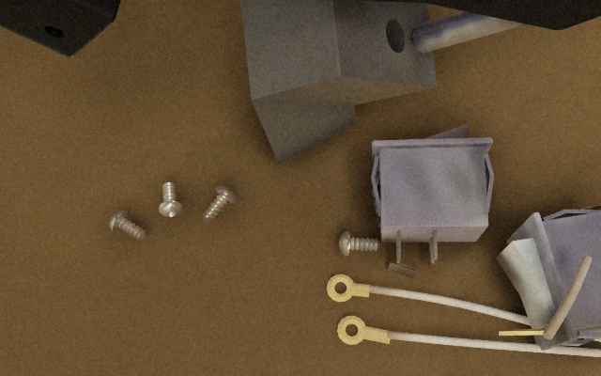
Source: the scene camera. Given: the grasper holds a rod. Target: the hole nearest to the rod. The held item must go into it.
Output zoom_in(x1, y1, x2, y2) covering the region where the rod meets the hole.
zoom_in(350, 0, 540, 190)
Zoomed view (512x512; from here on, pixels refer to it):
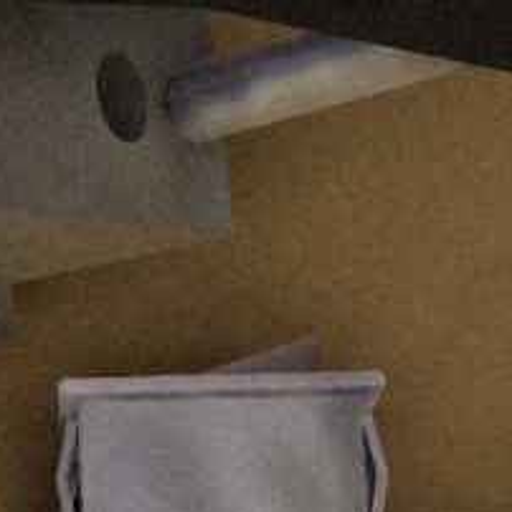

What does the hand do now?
Shift the rod 2.3 mm toward the top of the picture and 9.1 mm nearer to the camera. Then slide it straight in.
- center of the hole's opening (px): (122, 97)
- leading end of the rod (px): (181, 106)
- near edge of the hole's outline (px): (98, 103)
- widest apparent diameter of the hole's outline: 93 px
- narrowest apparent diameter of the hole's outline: 47 px
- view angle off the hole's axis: 60°
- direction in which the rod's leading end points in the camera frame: [-0.75, 0.10, 0.65]

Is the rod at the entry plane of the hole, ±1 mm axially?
yes
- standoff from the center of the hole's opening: 0.4 mm
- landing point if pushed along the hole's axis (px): (177, 107)
